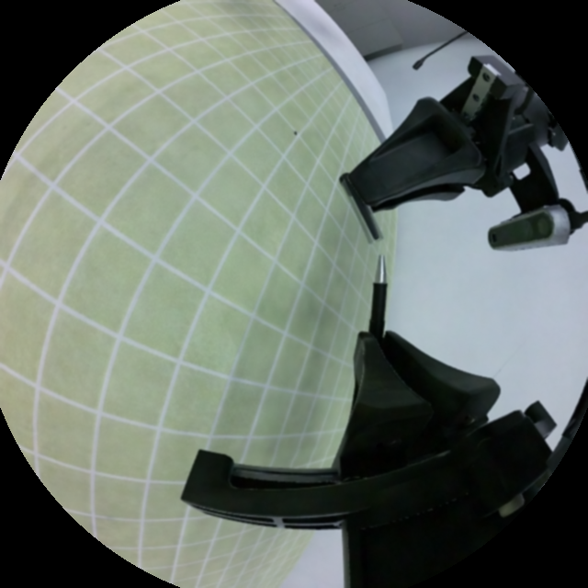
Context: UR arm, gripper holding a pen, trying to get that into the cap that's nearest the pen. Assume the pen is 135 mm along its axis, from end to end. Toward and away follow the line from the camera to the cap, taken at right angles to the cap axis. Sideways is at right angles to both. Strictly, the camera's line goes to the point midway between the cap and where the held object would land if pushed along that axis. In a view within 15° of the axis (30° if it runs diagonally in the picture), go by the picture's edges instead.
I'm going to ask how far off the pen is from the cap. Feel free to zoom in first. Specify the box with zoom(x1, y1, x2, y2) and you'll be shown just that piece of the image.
zoom(350, 220, 450, 320)
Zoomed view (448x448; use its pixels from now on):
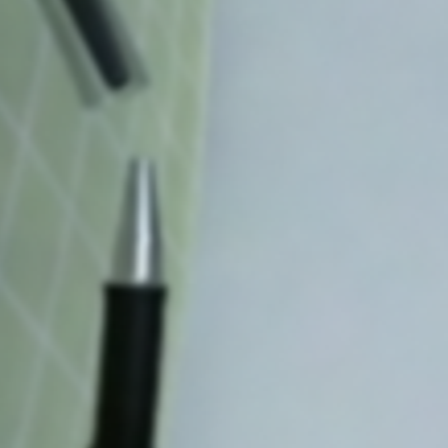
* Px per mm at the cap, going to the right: 7.8
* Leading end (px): [140, 158]
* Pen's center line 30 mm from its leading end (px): [127, 398]
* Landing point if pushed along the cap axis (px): [115, 99]
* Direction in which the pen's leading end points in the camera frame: [0.02, -0.99, -0.14]
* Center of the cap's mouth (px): [118, 97]
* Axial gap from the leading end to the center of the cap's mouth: 8.0 mm
